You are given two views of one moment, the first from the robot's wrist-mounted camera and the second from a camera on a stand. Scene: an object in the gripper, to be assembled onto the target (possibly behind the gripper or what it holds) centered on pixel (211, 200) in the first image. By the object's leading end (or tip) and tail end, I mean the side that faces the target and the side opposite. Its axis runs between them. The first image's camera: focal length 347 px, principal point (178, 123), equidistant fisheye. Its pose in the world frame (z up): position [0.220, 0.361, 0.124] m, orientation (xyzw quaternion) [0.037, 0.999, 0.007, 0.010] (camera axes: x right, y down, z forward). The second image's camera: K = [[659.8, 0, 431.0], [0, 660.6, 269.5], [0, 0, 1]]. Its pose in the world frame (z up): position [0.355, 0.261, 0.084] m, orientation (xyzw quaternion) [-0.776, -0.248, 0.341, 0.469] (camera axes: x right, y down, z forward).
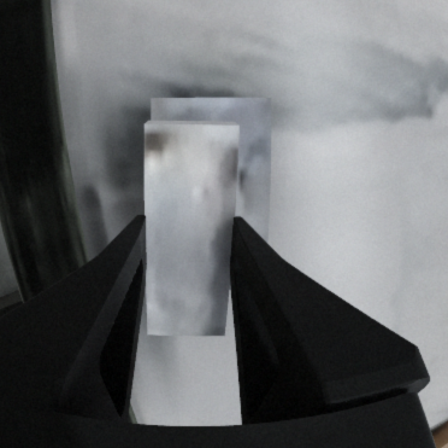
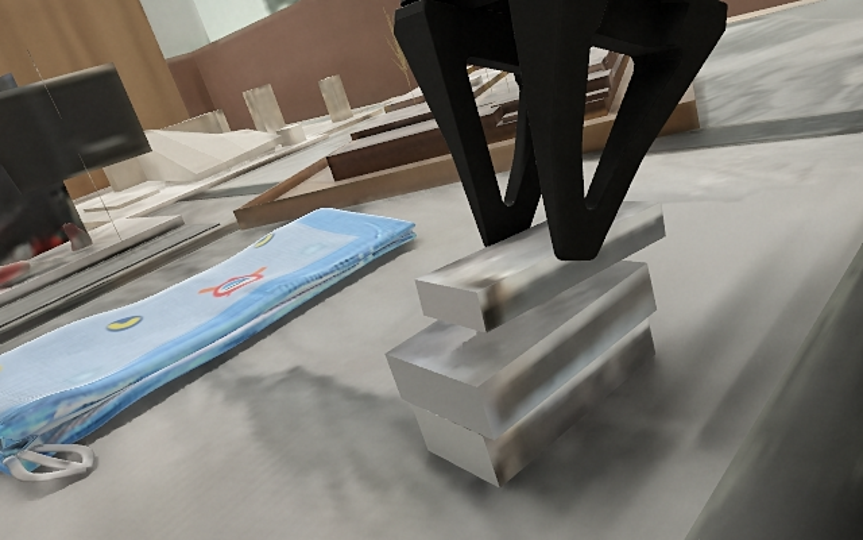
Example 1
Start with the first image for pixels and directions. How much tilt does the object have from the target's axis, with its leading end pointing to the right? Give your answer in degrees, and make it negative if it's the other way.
1

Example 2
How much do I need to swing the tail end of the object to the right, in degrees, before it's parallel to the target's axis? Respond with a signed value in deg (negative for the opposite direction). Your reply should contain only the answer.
1
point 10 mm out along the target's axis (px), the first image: (213, 207)

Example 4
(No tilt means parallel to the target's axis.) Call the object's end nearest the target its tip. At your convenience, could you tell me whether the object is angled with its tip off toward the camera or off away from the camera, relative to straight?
Toward

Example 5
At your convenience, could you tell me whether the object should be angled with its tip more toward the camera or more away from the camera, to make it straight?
Away
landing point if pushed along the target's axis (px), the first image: (188, 224)

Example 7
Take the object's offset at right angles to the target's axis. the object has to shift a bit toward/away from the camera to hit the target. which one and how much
toward, 8.0 mm

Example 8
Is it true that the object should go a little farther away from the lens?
No
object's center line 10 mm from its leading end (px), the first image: (189, 243)
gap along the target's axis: 8.5 mm
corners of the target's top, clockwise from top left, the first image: (149, 96), (272, 96), (265, 288), (153, 291)

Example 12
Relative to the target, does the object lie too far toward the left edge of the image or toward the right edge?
It lies too far toward the left edge.

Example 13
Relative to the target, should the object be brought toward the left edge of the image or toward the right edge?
It should be brought toward the right edge.
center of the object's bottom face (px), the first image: (188, 231)
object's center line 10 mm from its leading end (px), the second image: (544, 244)
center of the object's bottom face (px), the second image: (549, 274)
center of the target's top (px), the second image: (516, 307)
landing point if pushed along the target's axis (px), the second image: (556, 298)

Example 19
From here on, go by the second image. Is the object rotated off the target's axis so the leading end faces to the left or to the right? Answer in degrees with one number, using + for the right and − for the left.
-4

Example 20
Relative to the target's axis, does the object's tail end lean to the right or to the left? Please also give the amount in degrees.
right, 4°
